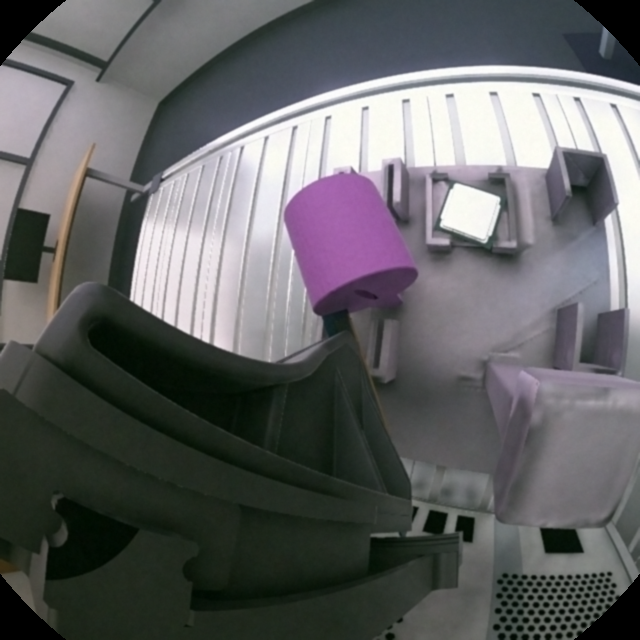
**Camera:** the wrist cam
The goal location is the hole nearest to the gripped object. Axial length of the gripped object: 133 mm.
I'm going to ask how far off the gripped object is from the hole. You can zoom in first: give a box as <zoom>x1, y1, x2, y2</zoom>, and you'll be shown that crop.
<zoom>240, 240, 400, 400</zoom>
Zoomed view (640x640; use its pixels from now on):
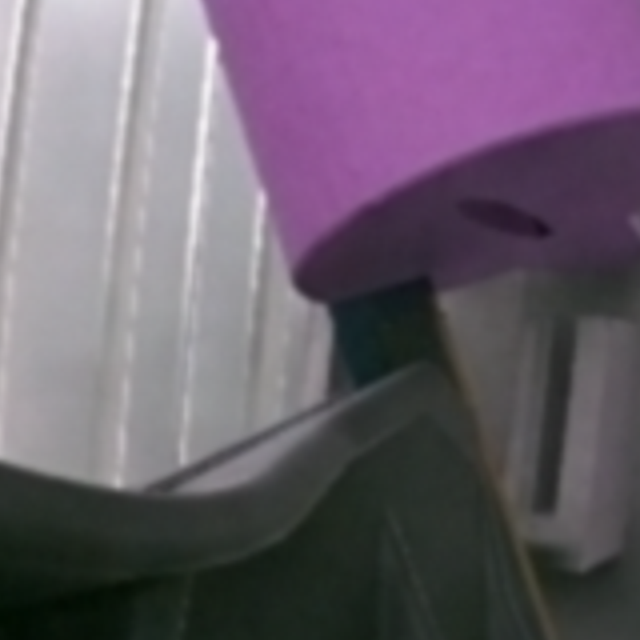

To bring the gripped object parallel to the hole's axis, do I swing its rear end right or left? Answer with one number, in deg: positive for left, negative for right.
0

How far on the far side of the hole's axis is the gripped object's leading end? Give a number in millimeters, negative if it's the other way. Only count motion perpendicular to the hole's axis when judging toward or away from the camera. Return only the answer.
-5.1

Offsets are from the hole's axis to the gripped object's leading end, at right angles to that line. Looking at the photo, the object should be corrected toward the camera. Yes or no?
No

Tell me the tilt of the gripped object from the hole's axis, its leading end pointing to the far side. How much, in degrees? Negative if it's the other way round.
-13

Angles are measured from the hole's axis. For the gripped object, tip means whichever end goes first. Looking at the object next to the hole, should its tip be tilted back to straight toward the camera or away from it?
Its tip should be tilted back away from the camera.

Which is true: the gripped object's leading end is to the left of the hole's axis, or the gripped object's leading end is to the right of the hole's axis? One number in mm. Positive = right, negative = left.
-17.1

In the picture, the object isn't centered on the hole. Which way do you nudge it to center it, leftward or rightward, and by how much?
Rightward, 17.1 mm

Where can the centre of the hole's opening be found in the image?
(508, 220)

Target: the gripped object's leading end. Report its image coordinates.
(381, 288)

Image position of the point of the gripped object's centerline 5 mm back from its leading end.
(396, 327)

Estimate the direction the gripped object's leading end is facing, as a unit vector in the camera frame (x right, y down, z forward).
[-0.34, -0.94, 0.02]

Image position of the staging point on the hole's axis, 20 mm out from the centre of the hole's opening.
(565, 372)

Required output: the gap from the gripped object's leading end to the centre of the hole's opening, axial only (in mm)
3.9 mm

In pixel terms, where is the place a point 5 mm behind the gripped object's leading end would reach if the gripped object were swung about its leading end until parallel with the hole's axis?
(395, 327)

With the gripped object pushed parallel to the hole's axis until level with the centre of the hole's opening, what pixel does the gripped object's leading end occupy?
(371, 258)
